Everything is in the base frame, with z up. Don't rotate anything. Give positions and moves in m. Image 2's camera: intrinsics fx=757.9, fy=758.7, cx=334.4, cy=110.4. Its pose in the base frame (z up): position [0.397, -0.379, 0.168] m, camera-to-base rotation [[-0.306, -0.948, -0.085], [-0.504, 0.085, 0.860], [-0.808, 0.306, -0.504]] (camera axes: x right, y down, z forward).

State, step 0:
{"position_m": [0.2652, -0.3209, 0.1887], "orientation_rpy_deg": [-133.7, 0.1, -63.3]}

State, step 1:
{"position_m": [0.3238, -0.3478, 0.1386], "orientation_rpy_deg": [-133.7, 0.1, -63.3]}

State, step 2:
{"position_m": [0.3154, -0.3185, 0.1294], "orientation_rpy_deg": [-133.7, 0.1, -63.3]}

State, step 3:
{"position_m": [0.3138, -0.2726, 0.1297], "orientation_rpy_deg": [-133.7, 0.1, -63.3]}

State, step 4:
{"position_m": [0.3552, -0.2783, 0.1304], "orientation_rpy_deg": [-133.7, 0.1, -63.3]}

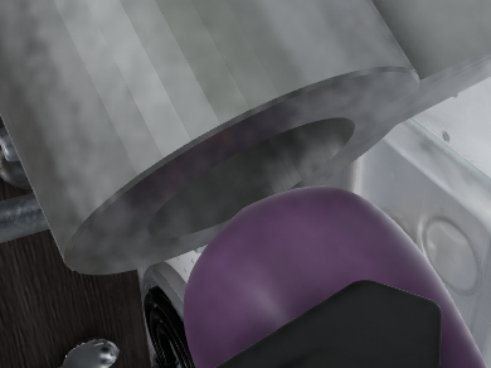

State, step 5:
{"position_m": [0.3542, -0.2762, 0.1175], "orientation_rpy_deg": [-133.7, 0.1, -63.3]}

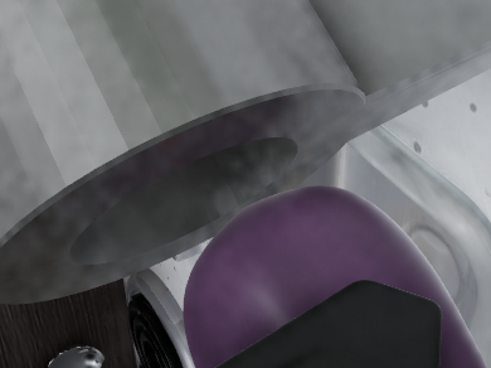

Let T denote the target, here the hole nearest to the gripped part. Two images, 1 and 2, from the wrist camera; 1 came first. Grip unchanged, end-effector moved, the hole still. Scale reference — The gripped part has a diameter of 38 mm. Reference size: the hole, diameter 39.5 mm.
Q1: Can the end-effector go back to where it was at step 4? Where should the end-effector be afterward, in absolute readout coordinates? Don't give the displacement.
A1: [0.3552, -0.2783, 0.1304]
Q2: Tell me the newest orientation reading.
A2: [-133.7, 0.1, -63.3]
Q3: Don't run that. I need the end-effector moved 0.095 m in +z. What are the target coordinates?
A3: [0.3542, -0.2762, 0.2125]
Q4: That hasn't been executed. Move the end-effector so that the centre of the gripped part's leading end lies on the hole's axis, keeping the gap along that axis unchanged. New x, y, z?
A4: [0.3521, -0.2714, 0.1235]
